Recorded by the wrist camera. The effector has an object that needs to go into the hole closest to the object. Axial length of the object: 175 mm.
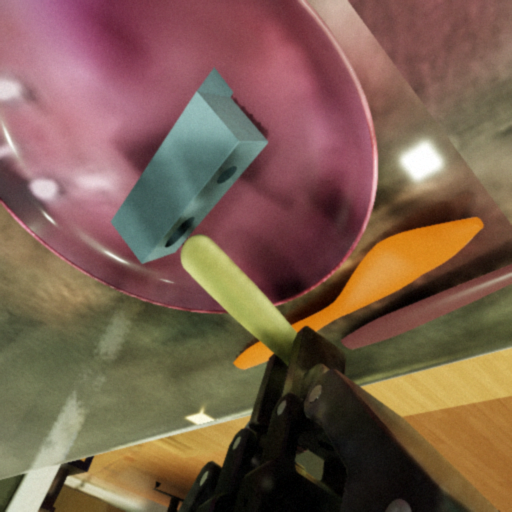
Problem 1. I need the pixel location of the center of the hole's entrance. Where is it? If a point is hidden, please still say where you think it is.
[179, 232]

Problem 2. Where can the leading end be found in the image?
[185, 242]

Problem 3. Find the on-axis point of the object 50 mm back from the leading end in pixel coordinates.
[266, 324]

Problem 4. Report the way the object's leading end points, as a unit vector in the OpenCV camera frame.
[-0.70, -0.69, 0.16]

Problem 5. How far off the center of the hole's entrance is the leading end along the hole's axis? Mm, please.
4 mm

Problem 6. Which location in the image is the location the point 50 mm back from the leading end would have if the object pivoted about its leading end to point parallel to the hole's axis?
[256, 333]

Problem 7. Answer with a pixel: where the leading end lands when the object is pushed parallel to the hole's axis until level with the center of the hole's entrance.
[179, 234]

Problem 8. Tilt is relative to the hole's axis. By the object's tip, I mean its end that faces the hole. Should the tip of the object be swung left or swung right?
It should be swung right.

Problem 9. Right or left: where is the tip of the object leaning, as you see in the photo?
left

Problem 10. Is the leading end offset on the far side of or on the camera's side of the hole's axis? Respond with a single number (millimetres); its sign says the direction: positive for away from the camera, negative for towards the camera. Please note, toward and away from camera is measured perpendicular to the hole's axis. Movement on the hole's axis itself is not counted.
+2
